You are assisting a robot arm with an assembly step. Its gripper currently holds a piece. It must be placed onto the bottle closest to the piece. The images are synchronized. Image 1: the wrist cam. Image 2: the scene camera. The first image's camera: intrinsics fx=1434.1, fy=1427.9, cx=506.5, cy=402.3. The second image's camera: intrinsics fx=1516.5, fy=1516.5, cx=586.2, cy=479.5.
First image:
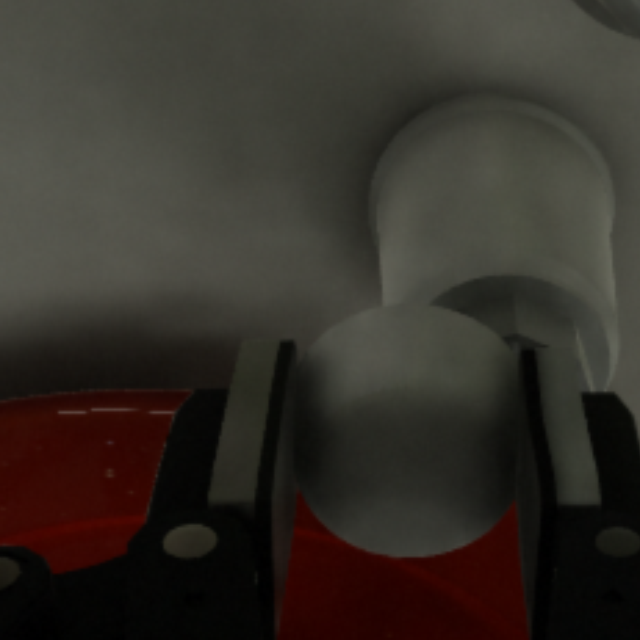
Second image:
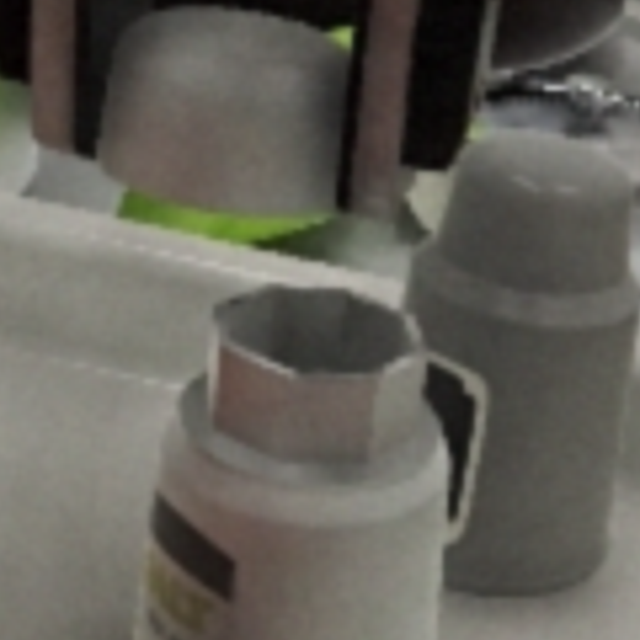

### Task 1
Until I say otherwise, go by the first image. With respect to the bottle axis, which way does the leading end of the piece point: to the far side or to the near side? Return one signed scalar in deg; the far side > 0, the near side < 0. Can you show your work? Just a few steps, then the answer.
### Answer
Leading end at (410, 409)
10 mm back along its center line: (410, 452)
If it were straight, that would be at (409, 454)
The difference has a component of 1.5 px to the near side
At about 6.33 px/mm, that's 1.5 / 6.33 = 0.2 mm
Its rear end leans asin(0.2 / 10) = 1° that way, so its leading end points to the far side
Answer: 1
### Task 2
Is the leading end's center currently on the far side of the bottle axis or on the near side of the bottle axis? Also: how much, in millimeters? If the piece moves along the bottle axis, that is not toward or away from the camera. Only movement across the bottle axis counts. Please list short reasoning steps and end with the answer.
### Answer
The first image: leading end at (410, 409), bottle at (508, 410)
The second image: leading end at (235, 168), bottle at (321, 330)
Let g be the gap along the axis, d the offset away from the first image's camera, and s the offset to the right in the first image
s ≈ -13.6 mm
In the first image it looks -1.2 mm out along the axis: 0.57 g + 0.82 d + 0.05 s = -1.2
In the second image it looks 18.1 mm out along the axis: 0.9 g - 0.43 d - 0.05 s = 18.1
Solving: g = 14.3 mm, d = -10.6 mm
Answer: Near side, 10.6 mm
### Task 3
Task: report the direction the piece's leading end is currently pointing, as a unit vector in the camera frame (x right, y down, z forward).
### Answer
[-0.05, -0.54, 0.84]
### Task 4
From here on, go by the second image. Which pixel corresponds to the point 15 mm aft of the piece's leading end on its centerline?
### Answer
(245, 44)
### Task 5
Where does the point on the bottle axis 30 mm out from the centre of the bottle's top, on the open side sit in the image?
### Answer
(347, 86)
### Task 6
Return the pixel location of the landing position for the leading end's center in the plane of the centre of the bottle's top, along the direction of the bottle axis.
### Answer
(227, 276)
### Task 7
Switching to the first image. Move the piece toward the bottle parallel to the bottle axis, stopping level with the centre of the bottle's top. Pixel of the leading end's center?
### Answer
(411, 352)
